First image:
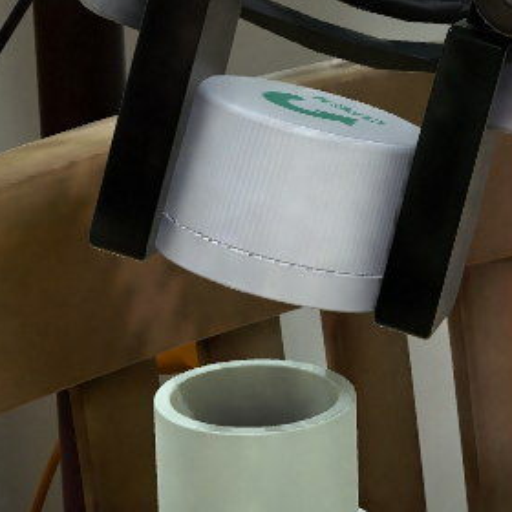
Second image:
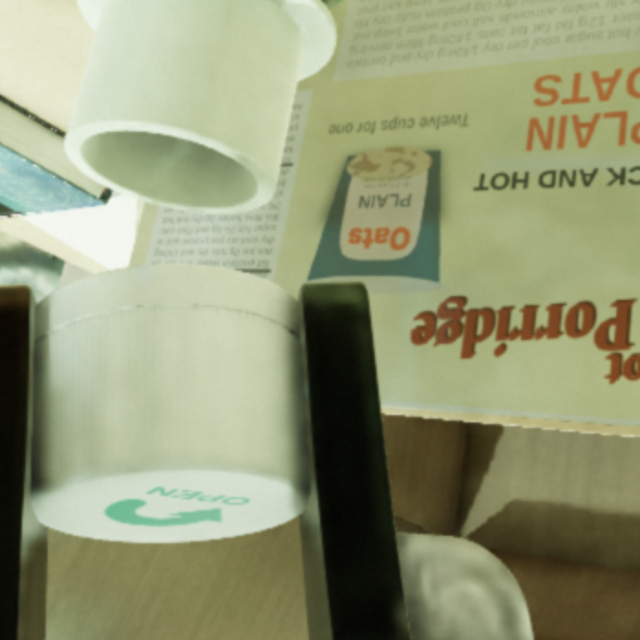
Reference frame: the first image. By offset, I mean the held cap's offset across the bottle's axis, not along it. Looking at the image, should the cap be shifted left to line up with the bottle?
Yes

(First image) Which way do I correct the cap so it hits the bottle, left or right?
left

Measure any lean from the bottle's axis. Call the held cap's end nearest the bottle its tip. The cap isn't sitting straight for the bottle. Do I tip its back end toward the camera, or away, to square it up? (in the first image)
Toward

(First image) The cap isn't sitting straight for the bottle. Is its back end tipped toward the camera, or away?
Away

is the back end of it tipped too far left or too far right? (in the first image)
right

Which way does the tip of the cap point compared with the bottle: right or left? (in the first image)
Left

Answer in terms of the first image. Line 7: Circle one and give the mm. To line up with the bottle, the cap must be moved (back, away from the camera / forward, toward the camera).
Back, away from the camera, 3 mm

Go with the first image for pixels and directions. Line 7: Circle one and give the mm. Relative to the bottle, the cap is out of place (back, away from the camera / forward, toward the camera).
Forward, toward the camera, 3 mm
